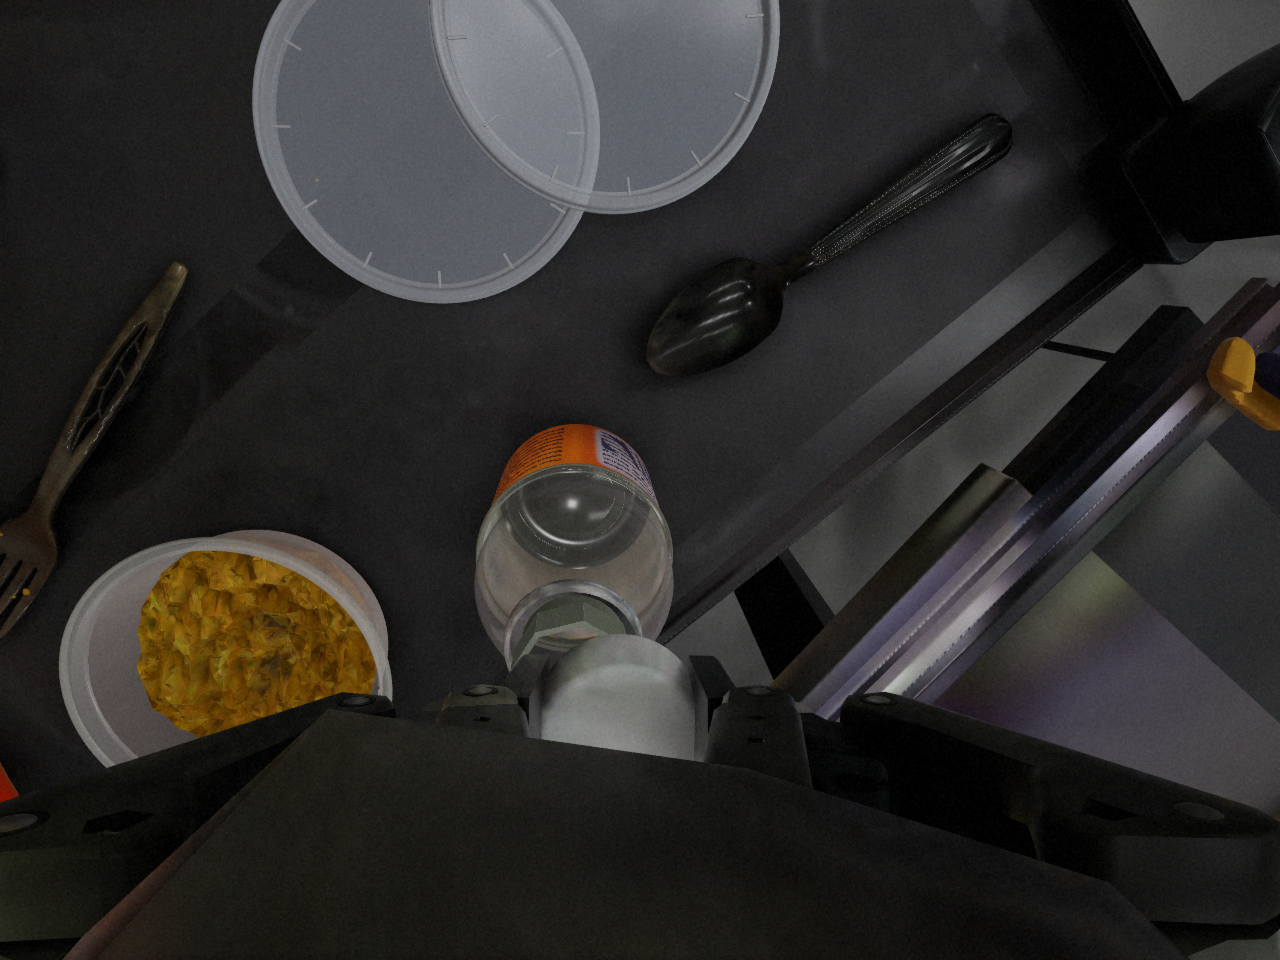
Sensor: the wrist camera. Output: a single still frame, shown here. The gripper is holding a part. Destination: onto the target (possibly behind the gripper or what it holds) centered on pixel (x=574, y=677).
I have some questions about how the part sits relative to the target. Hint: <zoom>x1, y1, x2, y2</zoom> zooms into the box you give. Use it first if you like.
<zoom>440, 520, 780, 860</zoom>
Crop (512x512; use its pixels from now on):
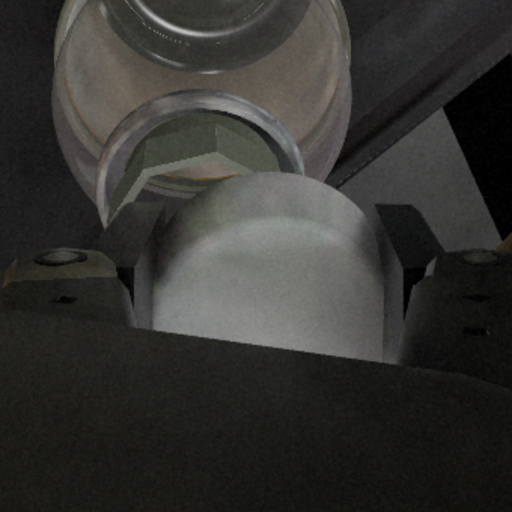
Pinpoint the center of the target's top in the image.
(201,237)
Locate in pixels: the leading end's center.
(268,276)
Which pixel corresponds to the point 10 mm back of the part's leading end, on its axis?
(270,317)
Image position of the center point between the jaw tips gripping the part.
(270,274)
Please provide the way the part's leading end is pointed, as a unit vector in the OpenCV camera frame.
[-0.05, -0.28, 0.96]
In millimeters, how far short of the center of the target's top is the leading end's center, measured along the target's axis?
8.6 mm
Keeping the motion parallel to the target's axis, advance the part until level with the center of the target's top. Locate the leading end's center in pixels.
(266,245)
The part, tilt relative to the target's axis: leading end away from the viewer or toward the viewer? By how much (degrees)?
0 degrees
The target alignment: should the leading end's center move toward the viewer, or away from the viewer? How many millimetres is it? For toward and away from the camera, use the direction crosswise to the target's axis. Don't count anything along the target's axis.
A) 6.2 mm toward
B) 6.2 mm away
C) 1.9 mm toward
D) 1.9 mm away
C
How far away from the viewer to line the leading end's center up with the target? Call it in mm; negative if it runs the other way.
-1.9
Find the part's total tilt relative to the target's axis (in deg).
1
